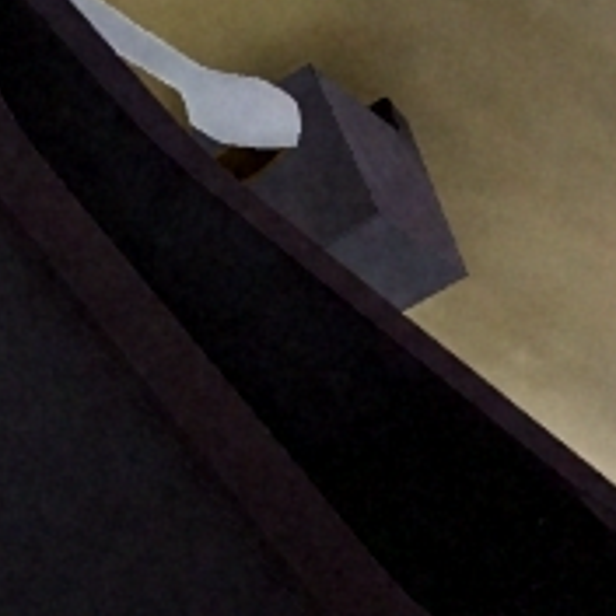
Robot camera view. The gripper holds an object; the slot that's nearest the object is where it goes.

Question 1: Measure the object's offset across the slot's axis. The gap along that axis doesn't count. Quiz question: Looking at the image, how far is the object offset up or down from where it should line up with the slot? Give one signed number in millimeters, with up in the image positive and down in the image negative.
-2 mm
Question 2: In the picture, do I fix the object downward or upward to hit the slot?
Fix it upward in the picture.
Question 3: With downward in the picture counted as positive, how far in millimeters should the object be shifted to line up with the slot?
-2 mm
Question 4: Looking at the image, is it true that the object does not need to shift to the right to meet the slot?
Yes
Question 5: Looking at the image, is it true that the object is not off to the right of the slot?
No
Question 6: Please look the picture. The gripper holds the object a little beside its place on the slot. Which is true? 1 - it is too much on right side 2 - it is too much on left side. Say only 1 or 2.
1
